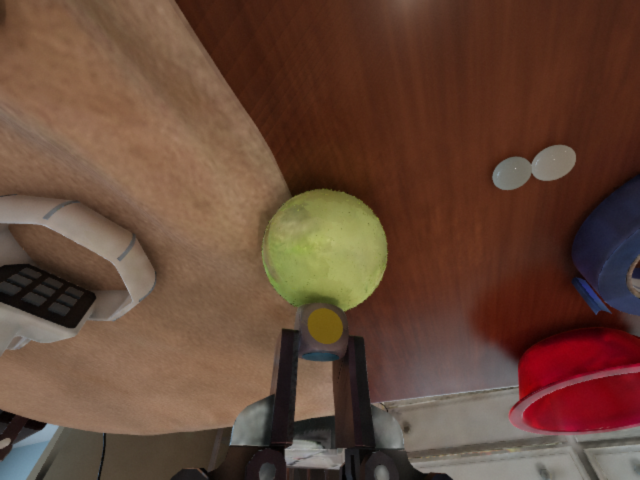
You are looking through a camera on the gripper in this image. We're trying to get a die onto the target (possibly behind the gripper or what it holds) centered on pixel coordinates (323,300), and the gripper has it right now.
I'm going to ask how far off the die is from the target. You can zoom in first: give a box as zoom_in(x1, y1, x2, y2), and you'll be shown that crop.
zoom_in(260, 260, 370, 370)
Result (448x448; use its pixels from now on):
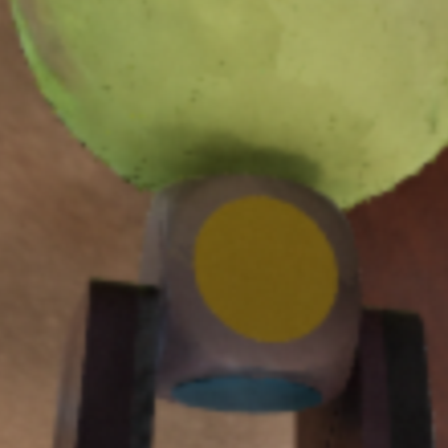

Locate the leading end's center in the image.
(241, 205)

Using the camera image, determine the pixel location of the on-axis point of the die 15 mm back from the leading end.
(238, 348)

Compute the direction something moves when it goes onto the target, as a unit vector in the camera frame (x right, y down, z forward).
[0.02, -0.65, 0.76]

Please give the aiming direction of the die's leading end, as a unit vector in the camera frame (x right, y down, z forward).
[0.02, -0.82, 0.57]

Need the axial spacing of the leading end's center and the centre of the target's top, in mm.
3.2 mm

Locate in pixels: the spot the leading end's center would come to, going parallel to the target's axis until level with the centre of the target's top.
(242, 181)

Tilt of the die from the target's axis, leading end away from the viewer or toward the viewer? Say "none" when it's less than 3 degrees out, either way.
toward

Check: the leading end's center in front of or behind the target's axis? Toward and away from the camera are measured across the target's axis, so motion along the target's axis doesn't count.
behind
